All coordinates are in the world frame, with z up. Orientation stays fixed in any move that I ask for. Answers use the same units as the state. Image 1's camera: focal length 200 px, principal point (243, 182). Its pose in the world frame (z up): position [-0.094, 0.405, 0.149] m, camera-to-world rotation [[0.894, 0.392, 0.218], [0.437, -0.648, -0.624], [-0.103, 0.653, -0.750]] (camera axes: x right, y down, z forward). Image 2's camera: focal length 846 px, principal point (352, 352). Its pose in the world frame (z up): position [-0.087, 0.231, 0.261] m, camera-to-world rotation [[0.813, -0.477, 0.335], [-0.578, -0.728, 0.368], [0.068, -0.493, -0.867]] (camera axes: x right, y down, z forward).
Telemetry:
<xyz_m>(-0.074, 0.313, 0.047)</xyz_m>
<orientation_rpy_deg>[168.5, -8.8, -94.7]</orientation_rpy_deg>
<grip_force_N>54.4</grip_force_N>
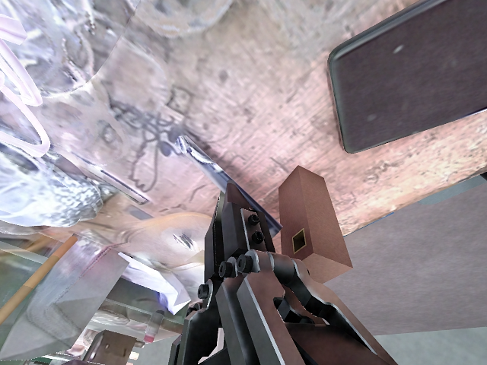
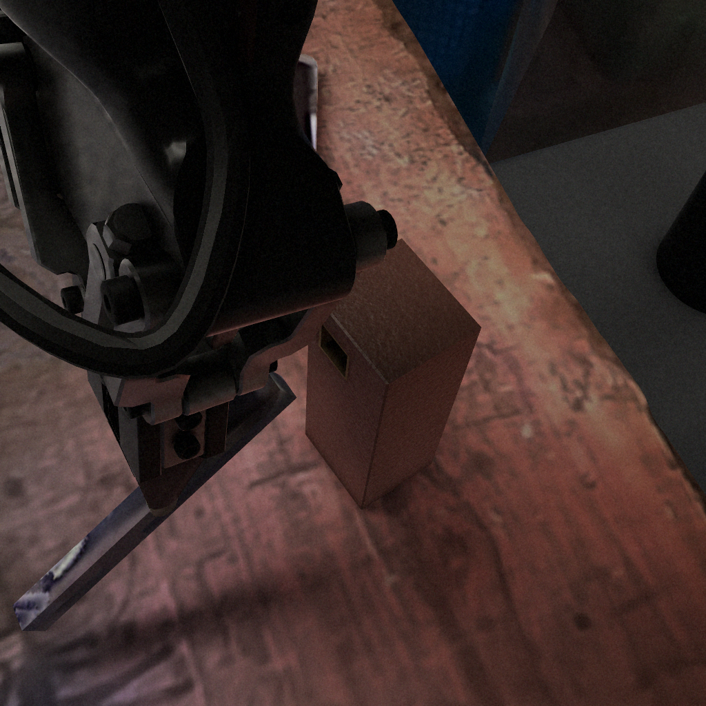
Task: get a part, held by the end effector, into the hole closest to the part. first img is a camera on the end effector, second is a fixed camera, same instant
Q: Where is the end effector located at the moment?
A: (-0.074, 0.313, 0.047)

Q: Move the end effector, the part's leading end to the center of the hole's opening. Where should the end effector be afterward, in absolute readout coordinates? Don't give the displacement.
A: (-0.058, 0.313, 0.047)

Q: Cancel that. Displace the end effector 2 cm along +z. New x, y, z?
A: (-0.074, 0.313, 0.067)

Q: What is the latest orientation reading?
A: [168.5, -8.8, -94.7]
